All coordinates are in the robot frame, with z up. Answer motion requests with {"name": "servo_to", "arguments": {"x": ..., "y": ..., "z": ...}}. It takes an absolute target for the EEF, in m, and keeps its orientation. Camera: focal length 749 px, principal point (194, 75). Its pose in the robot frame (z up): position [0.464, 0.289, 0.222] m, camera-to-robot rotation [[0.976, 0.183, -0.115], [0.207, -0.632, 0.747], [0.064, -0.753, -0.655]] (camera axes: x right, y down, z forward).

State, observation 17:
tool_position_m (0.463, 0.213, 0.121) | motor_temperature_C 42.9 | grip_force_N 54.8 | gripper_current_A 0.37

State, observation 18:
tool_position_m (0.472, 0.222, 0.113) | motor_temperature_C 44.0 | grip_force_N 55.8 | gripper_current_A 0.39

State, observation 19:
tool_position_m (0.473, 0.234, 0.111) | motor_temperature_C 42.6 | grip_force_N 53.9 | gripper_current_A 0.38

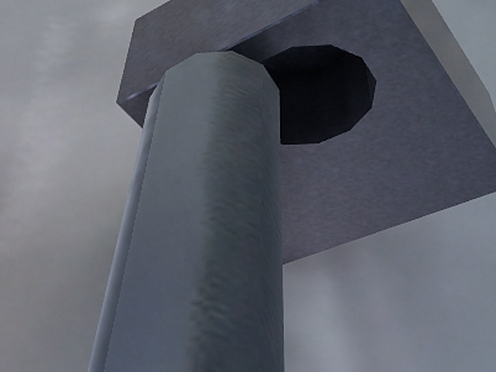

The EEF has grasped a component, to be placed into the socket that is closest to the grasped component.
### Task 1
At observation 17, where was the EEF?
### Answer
(0.463, 0.213, 0.121)
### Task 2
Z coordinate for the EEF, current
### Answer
0.111
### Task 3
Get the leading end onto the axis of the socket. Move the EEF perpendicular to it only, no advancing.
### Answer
{"name": "servo_to", "arguments": {"x": 0.498, "y": 0.237, "z": 0.111}}
